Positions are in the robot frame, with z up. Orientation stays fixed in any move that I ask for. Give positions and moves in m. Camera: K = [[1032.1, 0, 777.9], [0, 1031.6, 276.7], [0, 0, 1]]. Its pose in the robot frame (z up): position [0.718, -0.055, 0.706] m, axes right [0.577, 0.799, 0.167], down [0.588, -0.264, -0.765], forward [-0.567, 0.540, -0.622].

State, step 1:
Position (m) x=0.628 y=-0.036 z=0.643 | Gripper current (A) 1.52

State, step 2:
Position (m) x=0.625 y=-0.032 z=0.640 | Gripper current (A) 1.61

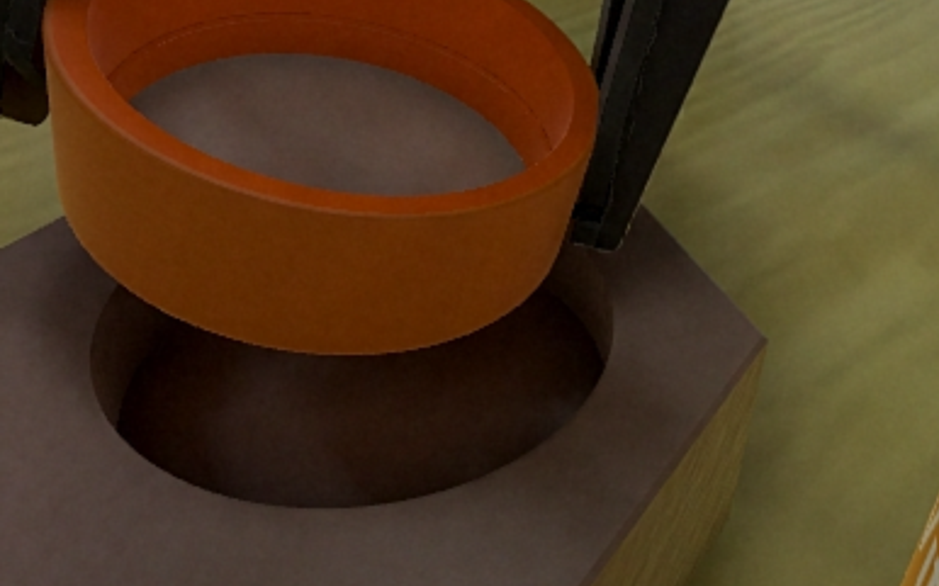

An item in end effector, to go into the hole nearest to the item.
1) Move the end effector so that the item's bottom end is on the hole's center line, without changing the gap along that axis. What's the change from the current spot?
x=0.013 y=-0.001 z=0.000

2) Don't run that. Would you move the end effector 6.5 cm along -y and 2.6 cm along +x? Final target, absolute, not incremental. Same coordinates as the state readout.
x=0.651 y=-0.097 z=0.640
